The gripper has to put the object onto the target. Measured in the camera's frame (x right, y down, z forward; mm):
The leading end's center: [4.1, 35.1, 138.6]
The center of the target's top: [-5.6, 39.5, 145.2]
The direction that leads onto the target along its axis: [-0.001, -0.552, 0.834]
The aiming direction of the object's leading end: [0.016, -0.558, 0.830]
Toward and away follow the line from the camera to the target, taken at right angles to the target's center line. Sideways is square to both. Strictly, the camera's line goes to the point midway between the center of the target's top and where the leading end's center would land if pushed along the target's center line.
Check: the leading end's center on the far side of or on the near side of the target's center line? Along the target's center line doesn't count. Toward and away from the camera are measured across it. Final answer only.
near side
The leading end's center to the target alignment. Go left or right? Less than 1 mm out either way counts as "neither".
left
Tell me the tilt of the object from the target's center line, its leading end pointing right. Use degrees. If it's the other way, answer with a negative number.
1
